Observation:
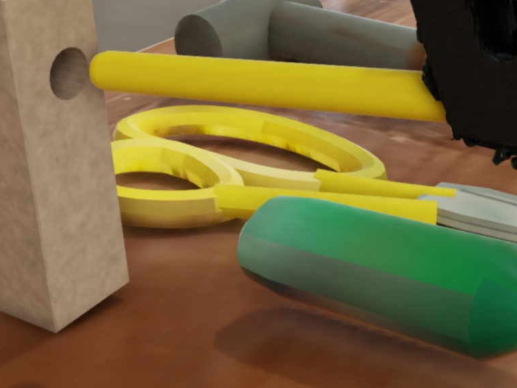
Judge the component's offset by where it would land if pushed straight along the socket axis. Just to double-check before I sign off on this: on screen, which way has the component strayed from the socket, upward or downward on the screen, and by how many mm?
Upward, 1.9 mm
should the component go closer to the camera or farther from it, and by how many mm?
farther from the camera, 0.9 mm
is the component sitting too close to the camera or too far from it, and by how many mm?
too close to the camera, 0.9 mm
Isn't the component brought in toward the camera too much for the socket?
Yes
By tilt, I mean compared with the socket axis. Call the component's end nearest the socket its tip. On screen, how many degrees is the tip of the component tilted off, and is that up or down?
5°, down
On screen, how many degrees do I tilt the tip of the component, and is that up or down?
5°, up
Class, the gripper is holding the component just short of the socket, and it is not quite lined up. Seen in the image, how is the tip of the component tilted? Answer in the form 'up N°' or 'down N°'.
down 5°
